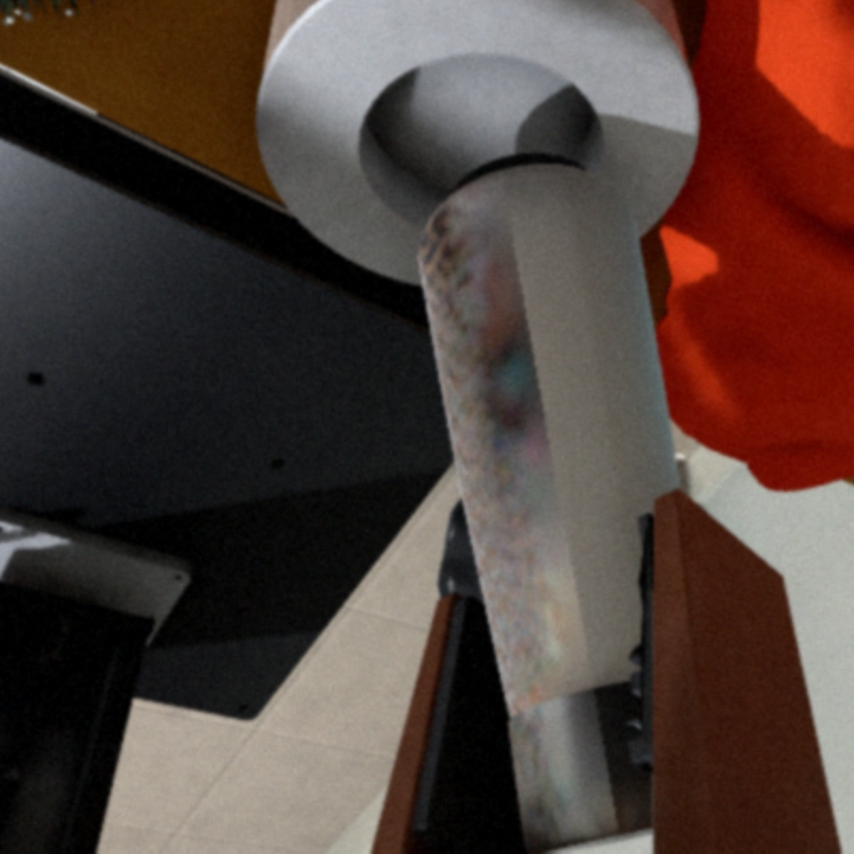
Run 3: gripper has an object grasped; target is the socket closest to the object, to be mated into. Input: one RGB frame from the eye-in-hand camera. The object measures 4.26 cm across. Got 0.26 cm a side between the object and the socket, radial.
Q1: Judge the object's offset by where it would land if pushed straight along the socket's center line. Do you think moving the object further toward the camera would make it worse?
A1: No

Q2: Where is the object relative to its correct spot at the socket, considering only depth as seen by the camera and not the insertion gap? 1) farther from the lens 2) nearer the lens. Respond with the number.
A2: 1

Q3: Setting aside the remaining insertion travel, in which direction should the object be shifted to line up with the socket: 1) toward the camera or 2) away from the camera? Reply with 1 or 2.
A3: 1

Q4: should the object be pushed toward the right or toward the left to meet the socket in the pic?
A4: toward the left

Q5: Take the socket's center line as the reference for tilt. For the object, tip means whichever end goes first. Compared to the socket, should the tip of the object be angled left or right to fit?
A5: Right.

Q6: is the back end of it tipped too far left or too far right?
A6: right

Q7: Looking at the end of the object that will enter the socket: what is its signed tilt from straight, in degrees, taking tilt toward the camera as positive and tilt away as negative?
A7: 6°

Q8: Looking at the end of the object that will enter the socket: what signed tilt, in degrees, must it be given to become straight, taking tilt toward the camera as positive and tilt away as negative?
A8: -6°

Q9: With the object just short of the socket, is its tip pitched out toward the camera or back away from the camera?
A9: Out toward the camera
